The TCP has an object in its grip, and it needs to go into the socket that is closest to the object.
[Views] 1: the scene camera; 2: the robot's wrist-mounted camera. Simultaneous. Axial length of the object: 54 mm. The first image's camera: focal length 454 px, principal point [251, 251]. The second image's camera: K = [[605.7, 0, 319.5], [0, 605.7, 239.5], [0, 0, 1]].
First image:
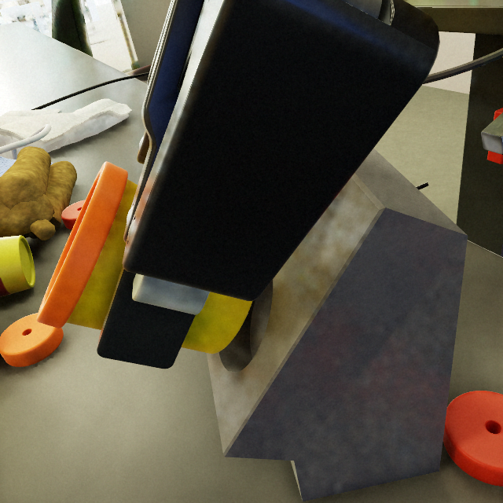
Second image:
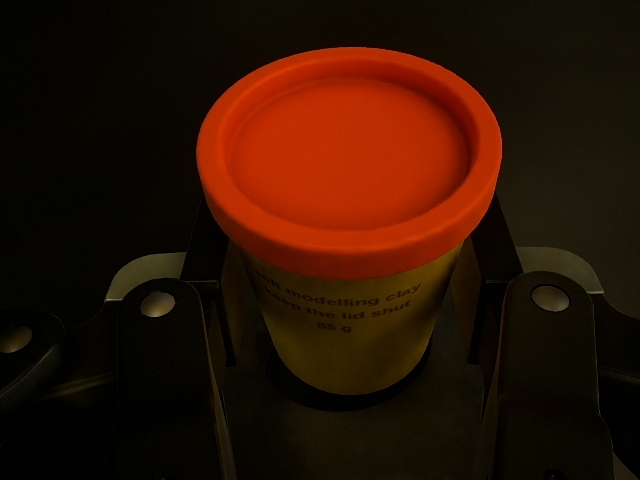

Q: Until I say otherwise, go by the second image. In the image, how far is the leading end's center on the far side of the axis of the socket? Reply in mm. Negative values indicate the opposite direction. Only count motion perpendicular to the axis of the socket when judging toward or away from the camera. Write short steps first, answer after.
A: The second image: leading end at [350, 319], socket at [342, 331]
The first image: leading end at [229, 300], socket at [242, 309]
Let g be the gap along the axis, d the offset away from the second image's camera, and s the offset to the right in the second image
s ≈ 2.1 mm
In the second image it looks 2.4 mm out along the axis: 0.66 g + 0.75 d - 0.01 s = 2.4
In the first image it looks -2.0 mm across the axis (down is positive): 0.87 d - 0.5 s = -2.0
Solving: g = 4.9 mm, d = -1.1 mm
So: -1.1
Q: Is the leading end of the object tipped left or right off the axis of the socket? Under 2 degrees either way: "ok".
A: Left
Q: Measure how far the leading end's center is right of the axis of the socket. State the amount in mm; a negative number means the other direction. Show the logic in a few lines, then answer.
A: Leading end at [350, 319], socket at [342, 331]
Gap along the axis ≈ 4.9 mm
Pushed straight in, it lands at [351, 333]
Its miss has a component of 8.8 px right
Scale that way ≈ 4.26 px/mm
Offset = 8.8 / 4.26 = 2.1 mm
So: +2.1
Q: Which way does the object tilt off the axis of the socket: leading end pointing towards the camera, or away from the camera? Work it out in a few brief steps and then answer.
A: Leading end at [350, 319]
50 mm back along its center line: [347, 150]
If it were straight, that would be at [326, 128]
The difference has a component of 21.2 px towards the camera
At about 3.05 px/mm, that's 21.2 / 3.05 = 7.0 mm
Its tail end leans asin(7.0 / 50) = 8° that way, so its leading end points away from the camera
So: Away
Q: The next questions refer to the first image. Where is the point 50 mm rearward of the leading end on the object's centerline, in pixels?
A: [85, 245]
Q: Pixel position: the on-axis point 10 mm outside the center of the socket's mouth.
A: [215, 303]
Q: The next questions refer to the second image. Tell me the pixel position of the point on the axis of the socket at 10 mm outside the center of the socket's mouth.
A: [338, 302]
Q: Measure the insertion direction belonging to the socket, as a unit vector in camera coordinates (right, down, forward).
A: [0.12, 0.76, 0.64]
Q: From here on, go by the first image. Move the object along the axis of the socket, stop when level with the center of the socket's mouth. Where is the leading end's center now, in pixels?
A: [242, 303]
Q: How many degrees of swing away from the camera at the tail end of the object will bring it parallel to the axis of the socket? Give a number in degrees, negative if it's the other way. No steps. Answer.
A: +1
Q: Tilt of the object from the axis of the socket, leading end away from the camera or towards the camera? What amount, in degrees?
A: Away, 1 degree
